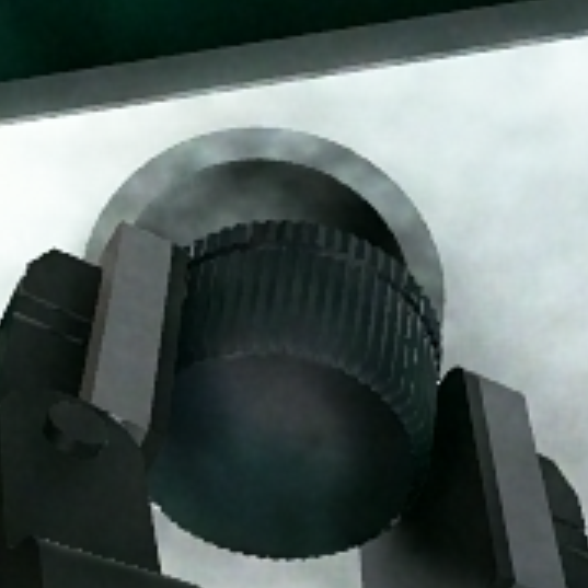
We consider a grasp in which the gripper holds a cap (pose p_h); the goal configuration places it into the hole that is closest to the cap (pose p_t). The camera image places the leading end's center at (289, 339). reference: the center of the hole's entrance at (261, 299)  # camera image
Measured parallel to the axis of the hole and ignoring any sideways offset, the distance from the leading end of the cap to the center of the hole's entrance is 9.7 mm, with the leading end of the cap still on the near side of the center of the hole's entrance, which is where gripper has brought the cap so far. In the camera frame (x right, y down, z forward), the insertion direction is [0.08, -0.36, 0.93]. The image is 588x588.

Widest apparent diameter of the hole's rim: 299 px
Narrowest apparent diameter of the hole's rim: 272 px
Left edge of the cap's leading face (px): (139, 318)
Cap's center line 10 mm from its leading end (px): (279, 408)
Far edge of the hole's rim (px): (245, 432)
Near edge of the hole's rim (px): (277, 159)
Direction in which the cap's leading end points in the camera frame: [0.13, -0.60, 0.79]
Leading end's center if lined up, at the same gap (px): (255, 338)
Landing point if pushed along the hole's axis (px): (293, 300)

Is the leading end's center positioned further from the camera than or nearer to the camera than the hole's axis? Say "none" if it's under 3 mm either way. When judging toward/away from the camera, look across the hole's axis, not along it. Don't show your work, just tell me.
none

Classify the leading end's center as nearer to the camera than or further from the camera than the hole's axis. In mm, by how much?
0.3 mm nearer

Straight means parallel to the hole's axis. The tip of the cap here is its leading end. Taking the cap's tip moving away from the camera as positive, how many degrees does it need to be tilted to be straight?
16°

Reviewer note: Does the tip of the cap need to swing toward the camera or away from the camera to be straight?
The tip needs to swing 16° away from the camera.

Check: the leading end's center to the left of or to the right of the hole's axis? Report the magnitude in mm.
3.3 mm right

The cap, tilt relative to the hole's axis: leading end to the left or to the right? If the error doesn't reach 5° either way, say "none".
none

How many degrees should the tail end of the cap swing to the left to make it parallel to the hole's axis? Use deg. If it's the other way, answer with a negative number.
-2
